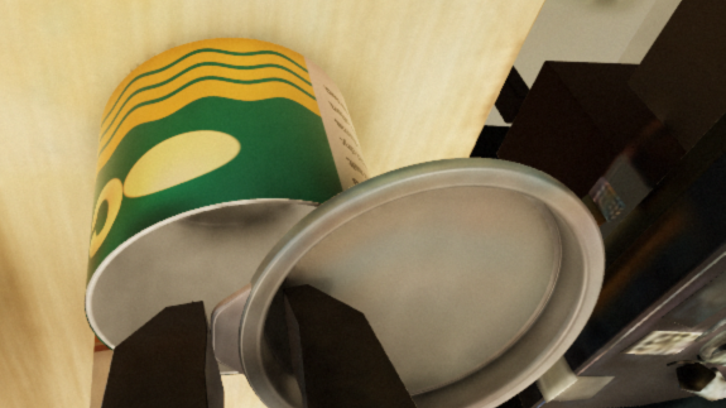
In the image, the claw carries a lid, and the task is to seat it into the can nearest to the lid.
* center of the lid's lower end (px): (412, 292)
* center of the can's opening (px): (250, 302)
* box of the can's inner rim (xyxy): [92, 204, 393, 372]
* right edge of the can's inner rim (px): (394, 268)
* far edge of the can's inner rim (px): (277, 365)
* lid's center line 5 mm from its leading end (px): (421, 311)
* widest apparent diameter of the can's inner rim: 304 px
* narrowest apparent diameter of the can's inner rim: 165 px
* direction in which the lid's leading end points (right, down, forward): [-0.19, -0.56, 0.81]
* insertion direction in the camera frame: [-0.19, -0.74, 0.65]
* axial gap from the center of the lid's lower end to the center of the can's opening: 1.1 cm
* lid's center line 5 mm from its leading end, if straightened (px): (420, 315)
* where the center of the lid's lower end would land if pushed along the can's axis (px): (397, 248)
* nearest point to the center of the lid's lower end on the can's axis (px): (255, 348)

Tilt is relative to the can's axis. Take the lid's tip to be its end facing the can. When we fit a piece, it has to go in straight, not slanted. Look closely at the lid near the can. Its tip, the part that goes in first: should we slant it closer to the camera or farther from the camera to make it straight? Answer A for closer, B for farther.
A

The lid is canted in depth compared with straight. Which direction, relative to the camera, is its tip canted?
Away from the camera

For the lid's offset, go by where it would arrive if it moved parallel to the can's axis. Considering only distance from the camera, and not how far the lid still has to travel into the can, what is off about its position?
It is too close to the camera

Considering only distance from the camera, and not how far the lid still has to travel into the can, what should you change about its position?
Move it farther from the camera
